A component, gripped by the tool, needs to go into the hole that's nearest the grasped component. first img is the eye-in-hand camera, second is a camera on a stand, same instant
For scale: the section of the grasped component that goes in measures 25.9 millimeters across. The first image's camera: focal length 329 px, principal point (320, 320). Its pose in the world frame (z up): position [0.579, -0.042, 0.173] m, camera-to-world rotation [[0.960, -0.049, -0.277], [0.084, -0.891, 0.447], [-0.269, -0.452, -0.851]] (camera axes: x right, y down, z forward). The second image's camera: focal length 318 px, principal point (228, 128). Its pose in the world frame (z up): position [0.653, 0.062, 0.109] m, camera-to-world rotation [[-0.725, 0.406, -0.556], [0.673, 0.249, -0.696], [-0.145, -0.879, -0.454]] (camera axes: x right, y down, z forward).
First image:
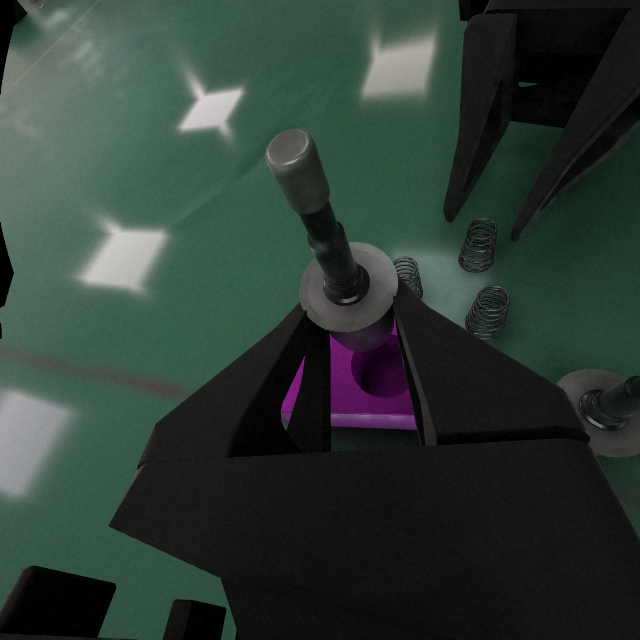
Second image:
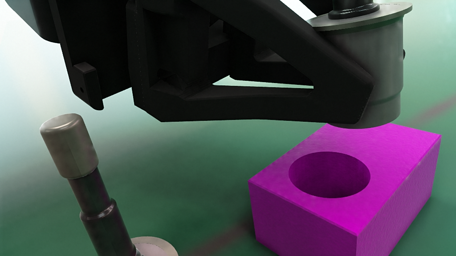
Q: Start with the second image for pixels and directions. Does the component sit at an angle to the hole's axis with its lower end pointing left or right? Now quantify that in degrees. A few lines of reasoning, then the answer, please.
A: Lower end at (359, 113)
30 mm back along its center line: (353, 22)
If it were straight, that would be at (364, 22)
The difference has a component of 10.2 px left
At about 3.63 px/mm, that's 10.2 / 3.63 = 2.8 mm
Its top leans asin(2.8 / 30) = 5° that way, so its lower end points right
Answer: Right, 5°

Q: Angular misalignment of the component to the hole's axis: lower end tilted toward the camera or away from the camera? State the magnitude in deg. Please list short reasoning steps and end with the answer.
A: Lower end at (359, 113)
30 mm back along its center line: (353, 22)
If it were straight, that would be at (364, 22)
The difference has a component of 0.8 px away from the camera
At about 0.68 px/mm, that's 0.8 / 0.68 = 1.2 mm
Its top leans asin(1.2 / 30) = 2° that way, so its lower end points toward the camera
Answer: Toward, 2°
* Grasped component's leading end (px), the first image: (362, 322)
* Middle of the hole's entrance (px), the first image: (384, 364)
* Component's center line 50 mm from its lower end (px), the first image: (333, 253)
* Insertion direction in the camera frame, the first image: [0.27, 0.45, 0.85]
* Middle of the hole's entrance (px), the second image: (327, 172)
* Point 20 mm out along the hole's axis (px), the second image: (327, 126)
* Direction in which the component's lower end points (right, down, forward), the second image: [0.22, 0.90, 0.39]
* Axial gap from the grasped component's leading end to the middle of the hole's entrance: 24.7 mm
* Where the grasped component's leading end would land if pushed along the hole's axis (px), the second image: (356, 172)
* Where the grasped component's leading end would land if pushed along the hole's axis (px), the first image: (371, 346)
